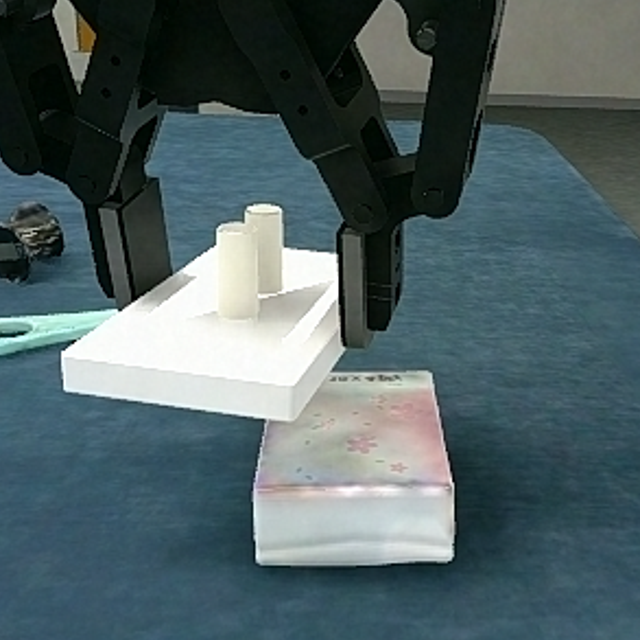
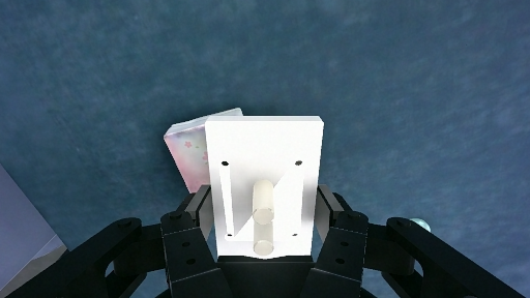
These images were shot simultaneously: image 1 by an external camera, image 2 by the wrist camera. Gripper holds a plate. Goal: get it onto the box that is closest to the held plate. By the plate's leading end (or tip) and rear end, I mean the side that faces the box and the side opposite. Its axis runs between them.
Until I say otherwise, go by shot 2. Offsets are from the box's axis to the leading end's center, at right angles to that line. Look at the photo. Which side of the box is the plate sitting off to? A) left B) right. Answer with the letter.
B
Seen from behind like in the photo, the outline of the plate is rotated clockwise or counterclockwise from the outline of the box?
clockwise
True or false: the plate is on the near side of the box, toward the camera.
True
